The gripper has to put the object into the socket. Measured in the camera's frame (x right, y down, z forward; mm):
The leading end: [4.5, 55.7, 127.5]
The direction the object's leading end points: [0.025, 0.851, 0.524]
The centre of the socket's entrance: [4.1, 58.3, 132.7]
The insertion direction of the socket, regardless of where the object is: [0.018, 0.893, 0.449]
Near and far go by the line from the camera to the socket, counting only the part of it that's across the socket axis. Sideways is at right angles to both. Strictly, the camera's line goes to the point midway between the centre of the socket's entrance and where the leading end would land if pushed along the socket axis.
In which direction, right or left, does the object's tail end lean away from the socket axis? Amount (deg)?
0°
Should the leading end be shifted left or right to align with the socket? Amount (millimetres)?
Left, 0.5 mm
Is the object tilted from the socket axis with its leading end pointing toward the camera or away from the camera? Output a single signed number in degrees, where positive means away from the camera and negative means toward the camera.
+5
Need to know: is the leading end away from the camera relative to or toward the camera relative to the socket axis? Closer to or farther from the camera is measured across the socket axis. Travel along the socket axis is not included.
Toward
